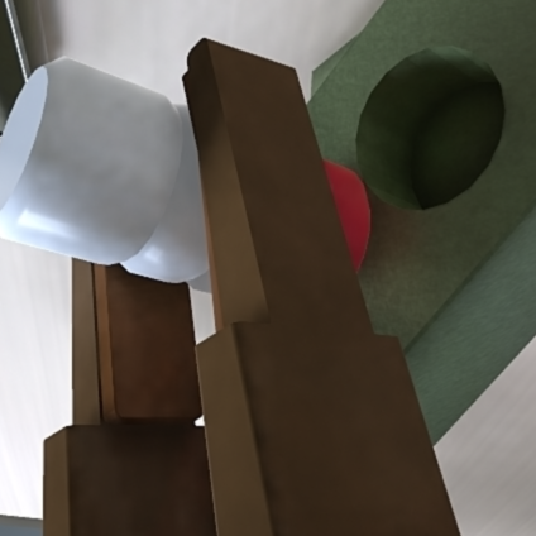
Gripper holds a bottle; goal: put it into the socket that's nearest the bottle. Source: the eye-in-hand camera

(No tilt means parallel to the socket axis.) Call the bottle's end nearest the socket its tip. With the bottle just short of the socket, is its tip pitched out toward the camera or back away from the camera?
Out toward the camera
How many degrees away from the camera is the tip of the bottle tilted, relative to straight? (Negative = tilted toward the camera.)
-15.8°
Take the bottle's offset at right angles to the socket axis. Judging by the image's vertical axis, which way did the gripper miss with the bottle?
Down
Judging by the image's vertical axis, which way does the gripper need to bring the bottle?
Up
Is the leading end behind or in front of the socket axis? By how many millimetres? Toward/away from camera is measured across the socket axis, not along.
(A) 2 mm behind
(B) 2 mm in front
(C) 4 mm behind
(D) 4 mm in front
C
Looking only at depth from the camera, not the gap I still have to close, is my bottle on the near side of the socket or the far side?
It's on the far side.
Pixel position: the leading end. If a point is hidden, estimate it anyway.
[326, 241]
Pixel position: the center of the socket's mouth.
[425, 126]
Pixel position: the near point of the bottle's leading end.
[365, 266]
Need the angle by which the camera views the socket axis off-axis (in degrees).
37.8
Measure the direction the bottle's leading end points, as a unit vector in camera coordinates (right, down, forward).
[0.83, 0.31, 0.46]
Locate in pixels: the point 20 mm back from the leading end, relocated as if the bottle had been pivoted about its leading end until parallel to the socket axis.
[223, 206]
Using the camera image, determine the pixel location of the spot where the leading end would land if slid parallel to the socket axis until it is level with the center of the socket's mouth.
[343, 247]
